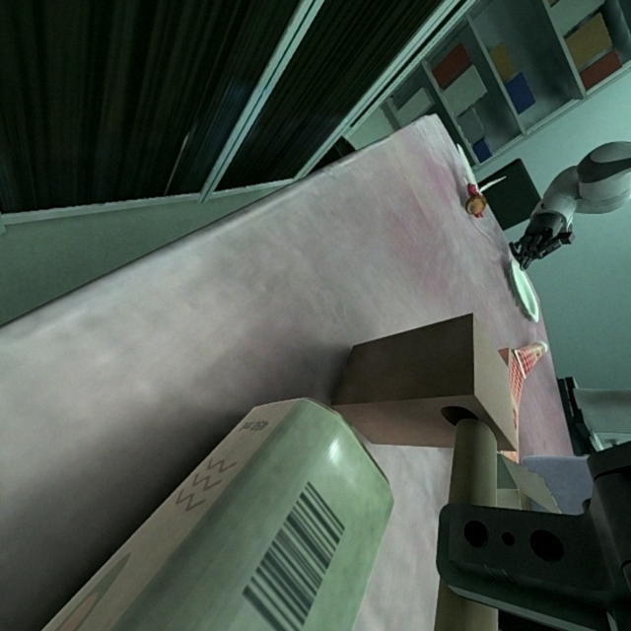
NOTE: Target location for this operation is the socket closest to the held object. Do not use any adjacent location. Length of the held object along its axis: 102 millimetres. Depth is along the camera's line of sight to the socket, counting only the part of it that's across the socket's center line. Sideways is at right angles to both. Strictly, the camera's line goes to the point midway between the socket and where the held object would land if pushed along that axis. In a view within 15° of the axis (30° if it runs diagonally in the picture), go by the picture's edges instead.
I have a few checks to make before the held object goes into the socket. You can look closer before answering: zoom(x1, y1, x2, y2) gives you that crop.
zoom(360, 380, 520, 540)
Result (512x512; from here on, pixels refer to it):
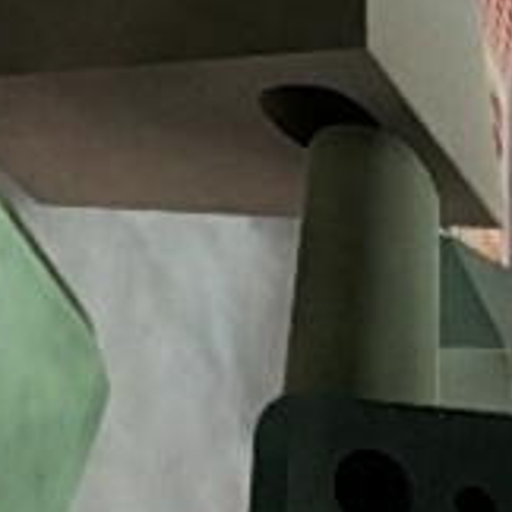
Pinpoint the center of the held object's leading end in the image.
(372, 161)
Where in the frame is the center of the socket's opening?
(321, 121)
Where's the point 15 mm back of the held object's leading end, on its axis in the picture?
(367, 261)
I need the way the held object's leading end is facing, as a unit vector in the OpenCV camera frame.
[0.46, -0.58, 0.68]
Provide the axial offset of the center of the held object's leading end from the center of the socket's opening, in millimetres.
1
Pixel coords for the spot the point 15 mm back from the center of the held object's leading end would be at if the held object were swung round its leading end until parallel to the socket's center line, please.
(375, 268)
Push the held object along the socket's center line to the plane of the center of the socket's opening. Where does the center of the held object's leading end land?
(372, 152)
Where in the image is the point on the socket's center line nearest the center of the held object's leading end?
(321, 130)
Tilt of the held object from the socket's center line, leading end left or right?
Right
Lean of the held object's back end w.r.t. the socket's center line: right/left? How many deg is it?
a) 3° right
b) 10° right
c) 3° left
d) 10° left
c
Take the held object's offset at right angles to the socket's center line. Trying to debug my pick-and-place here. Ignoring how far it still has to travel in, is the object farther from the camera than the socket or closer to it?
Farther
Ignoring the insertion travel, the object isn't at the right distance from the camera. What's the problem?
It's too far from the camera.
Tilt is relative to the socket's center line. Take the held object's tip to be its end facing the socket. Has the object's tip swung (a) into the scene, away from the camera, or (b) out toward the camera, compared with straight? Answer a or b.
a
